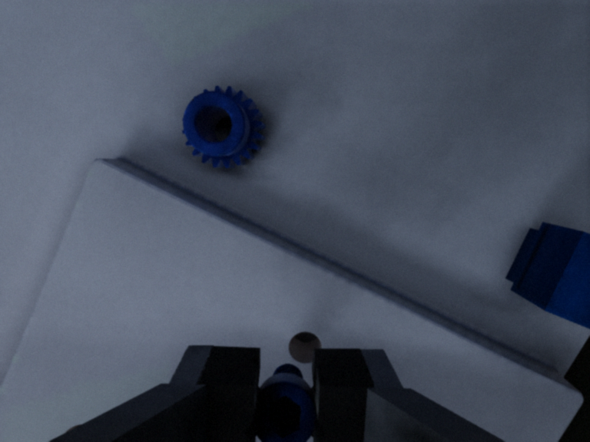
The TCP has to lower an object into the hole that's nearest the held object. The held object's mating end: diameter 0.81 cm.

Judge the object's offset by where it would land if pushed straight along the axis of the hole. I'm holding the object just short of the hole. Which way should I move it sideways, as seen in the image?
Right.
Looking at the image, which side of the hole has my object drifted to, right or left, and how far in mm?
Left, 4.0 mm
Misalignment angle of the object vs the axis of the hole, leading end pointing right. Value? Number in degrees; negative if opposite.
-1
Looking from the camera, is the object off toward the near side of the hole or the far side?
Far side
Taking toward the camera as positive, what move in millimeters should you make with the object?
3.9 mm
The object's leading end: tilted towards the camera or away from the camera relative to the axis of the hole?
Away
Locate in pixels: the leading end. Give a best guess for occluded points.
(287, 379)
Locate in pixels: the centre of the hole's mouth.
(305, 347)
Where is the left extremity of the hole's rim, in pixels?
(289, 346)
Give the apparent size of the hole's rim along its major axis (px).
32 px
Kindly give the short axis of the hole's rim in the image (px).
30 px
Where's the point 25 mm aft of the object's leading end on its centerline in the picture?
(284, 410)
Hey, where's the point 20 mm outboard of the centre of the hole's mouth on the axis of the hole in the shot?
(304, 384)
